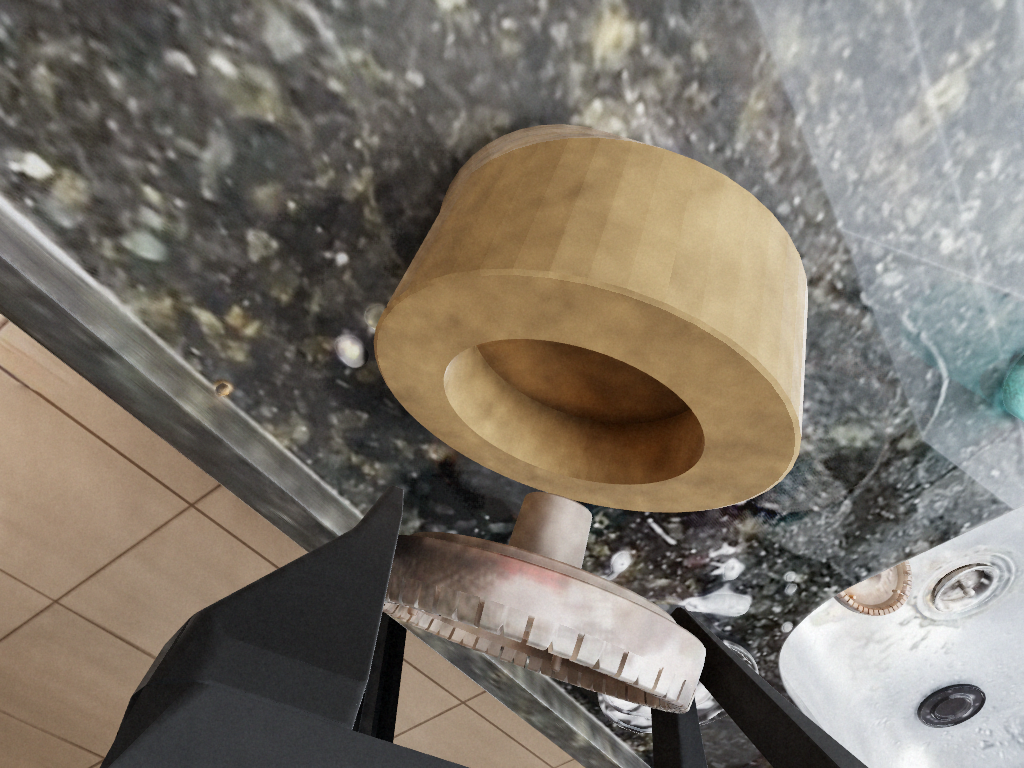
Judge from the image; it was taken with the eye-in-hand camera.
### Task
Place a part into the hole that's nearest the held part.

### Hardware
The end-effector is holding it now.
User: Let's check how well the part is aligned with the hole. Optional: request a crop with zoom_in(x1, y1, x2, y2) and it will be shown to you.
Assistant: zoom_in(350, 200, 880, 730)
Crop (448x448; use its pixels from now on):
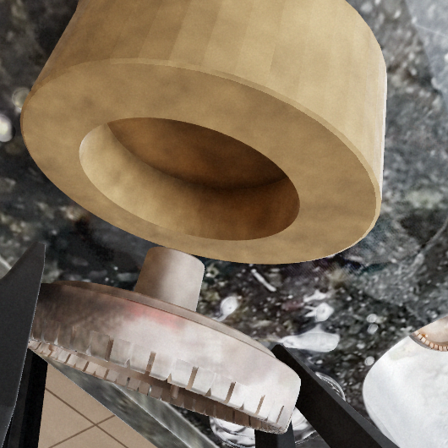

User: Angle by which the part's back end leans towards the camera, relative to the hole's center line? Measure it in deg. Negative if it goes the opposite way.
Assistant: -1

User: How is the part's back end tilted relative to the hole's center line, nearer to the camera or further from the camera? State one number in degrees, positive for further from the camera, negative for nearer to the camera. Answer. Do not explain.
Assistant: 1

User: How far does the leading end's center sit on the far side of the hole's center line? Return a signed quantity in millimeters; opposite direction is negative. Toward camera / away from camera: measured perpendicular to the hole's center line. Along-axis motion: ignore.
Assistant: 8.9

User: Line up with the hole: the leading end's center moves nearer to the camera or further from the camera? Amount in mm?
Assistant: 8.9 mm nearer

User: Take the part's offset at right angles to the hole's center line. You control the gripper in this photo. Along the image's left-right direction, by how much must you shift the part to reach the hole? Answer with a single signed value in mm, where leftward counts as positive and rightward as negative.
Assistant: +4.3 mm

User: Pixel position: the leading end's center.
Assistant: (176, 258)

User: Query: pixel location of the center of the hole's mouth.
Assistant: (183, 188)

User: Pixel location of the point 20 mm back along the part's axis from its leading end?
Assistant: (158, 320)

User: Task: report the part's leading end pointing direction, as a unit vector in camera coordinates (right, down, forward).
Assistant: [0.30, -0.82, 0.48]

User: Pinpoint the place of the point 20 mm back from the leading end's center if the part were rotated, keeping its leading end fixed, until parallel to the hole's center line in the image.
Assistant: (158, 320)

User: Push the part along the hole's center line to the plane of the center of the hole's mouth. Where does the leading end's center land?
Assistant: (191, 203)

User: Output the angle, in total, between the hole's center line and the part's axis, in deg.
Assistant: 1
